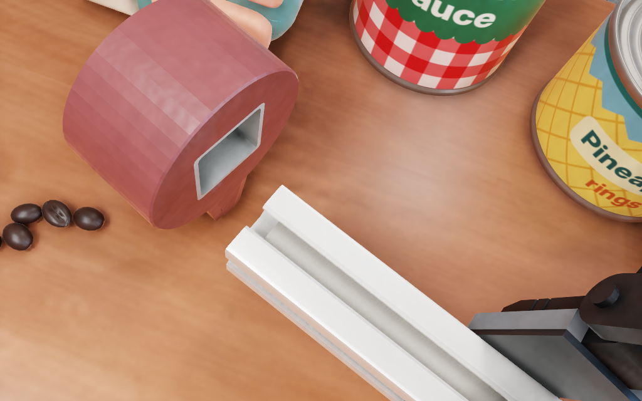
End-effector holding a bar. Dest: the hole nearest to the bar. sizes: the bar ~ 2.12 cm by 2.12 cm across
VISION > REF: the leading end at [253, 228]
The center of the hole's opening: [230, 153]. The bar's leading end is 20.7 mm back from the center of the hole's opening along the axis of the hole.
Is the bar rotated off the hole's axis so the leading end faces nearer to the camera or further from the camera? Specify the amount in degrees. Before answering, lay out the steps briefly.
If it were straight, the bar would be seen about 78° from end-on
It's seen about 80° from end-on
Its tail end leans 80 - 78 = 2° further from the camera, so its leading end points nearer to the camera
=> nearer, 2°

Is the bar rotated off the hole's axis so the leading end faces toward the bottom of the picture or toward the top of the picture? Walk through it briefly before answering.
Leading end at [253, 228]
50 mm back along its center line: [415, 355]
If it were straight, that would be at [407, 367]
The difference has a component of 14.1 px toward the top of the picture
At about 4.22 px/mm, that's 14.1 / 4.22 = 3.3 mm
Its tail end leans asin(3.3 / 50) = 4° that way, so its leading end points toward the bottom of the picture
=> down

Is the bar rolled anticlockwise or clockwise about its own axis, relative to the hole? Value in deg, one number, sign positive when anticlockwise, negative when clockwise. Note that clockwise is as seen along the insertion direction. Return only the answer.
+3

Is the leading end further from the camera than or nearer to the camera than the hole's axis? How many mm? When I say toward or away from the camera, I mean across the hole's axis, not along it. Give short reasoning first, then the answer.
Leading end at [253, 228], hole at [230, 153]
Gap along the axis ≈ 20.7 mm
Pushed straight in, it lands at [194, 174]
Its miss has a component of 11.3 px nearer to the camera
Scale that way ≈ 1.25 px/mm
Offset = 11.3 / 1.25 = 9.0 mm
=> nearer, 9.0 mm

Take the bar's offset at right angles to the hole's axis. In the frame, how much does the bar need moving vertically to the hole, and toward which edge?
10.4 mm, toward the top edge
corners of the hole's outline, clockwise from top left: [197, 161], [261, 106], [256, 146], [201, 196]
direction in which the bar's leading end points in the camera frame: [-0.79, -0.61, 0.11]
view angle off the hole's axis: 72°
